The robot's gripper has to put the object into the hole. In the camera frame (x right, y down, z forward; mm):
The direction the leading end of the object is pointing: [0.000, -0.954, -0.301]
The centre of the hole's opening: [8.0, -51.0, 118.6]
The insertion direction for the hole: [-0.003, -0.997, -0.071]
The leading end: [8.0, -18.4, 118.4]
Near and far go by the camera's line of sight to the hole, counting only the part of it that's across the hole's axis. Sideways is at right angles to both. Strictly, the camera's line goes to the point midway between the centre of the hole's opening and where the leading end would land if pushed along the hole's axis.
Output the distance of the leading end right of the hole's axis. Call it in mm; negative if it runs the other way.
0
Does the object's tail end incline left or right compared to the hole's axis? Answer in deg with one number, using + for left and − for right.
+1
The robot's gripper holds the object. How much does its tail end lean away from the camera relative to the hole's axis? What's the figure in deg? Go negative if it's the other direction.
+13
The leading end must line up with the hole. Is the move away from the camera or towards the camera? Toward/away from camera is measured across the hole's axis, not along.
Away
